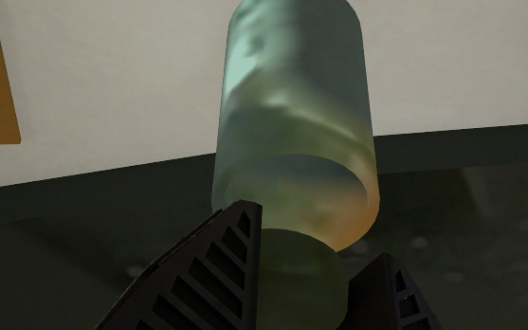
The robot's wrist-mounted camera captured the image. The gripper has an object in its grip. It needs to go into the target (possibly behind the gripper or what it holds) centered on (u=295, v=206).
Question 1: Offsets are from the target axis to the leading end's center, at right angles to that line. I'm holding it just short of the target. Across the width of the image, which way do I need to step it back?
To the right.

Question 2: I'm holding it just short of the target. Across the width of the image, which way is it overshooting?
To the left.

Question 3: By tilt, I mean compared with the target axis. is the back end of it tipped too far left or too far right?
left

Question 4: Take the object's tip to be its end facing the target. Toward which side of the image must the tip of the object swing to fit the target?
Left

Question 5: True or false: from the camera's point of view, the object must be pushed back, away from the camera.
True
